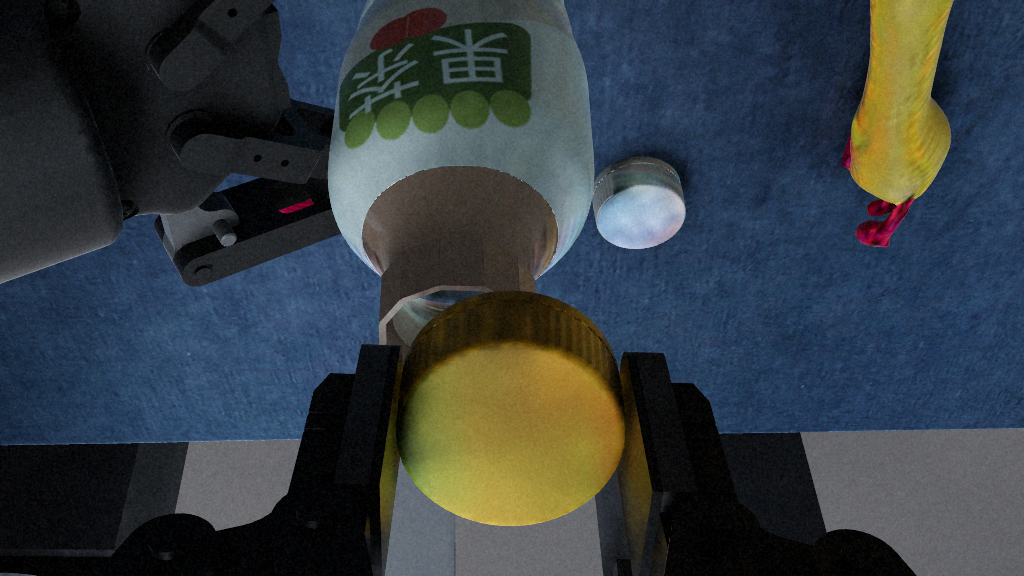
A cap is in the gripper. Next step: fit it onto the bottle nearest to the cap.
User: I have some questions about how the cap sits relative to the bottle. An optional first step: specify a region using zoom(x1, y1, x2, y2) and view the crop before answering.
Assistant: zoom(270, 76, 770, 576)
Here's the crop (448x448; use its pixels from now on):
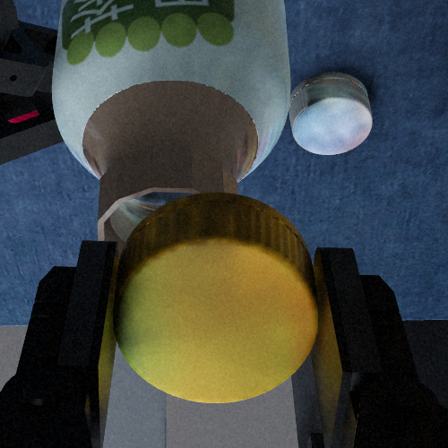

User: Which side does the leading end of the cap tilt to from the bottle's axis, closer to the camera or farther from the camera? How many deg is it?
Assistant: Farther, 20 degrees

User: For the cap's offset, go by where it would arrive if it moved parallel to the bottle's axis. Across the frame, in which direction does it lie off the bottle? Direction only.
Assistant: right

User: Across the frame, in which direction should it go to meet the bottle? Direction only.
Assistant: left

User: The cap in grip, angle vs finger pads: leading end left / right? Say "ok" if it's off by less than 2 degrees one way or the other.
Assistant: ok
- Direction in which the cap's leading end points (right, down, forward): [-0.01, -0.47, 0.88]
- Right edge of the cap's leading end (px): (312, 275)
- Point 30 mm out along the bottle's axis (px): (169, 345)
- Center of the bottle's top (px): (168, 235)

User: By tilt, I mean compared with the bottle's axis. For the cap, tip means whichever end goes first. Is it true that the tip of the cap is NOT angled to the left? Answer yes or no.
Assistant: yes

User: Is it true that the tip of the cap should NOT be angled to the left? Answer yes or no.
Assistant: no

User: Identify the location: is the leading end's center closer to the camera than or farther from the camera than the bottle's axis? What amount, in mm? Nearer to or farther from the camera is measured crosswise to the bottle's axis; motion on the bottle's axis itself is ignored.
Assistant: Closer, 17.2 mm

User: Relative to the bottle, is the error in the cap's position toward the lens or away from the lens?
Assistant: Toward the lens
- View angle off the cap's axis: 33 degrees
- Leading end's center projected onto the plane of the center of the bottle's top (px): (211, 184)
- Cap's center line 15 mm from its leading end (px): (215, 320)
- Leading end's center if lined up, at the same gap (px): (169, 325)
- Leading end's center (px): (215, 276)
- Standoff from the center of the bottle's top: 25.1 mm
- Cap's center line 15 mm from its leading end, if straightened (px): (218, 339)
